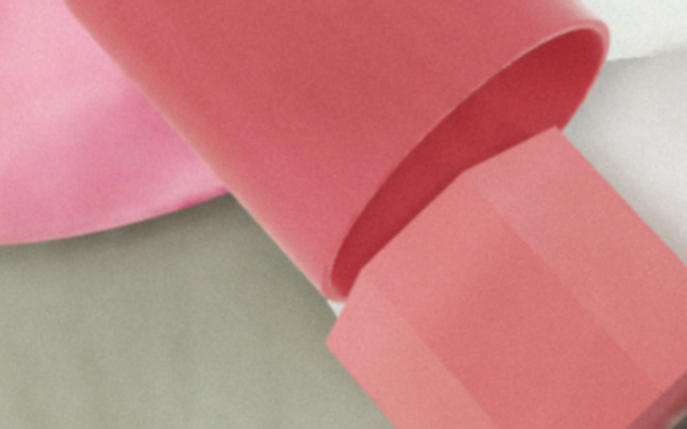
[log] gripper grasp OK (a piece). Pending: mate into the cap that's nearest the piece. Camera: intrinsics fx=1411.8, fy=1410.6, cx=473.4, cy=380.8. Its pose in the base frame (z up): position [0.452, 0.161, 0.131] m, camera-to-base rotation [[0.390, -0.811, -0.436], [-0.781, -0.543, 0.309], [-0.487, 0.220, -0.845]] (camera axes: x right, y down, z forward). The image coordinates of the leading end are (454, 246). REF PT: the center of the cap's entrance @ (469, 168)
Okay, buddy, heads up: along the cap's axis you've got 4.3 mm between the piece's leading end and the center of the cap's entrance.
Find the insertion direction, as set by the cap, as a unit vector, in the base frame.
[0.26, 0.97, 0.04]

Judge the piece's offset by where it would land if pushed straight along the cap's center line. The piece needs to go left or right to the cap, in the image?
Right

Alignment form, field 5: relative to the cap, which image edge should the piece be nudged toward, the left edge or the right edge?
Right edge

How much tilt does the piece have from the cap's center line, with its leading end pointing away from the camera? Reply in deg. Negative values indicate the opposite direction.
3

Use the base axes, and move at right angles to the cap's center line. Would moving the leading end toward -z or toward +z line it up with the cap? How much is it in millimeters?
-z, 3 mm

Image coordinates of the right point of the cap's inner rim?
(603, 39)

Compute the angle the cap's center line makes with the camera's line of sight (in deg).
75°

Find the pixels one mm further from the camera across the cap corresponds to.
3.0

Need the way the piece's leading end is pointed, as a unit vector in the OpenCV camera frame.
[-0.64, -0.74, 0.21]

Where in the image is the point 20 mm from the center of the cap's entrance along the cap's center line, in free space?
(627, 332)

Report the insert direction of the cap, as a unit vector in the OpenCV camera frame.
[-0.67, -0.72, 0.15]

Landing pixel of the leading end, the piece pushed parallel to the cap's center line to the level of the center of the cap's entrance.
(422, 211)

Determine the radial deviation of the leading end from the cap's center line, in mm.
6 mm
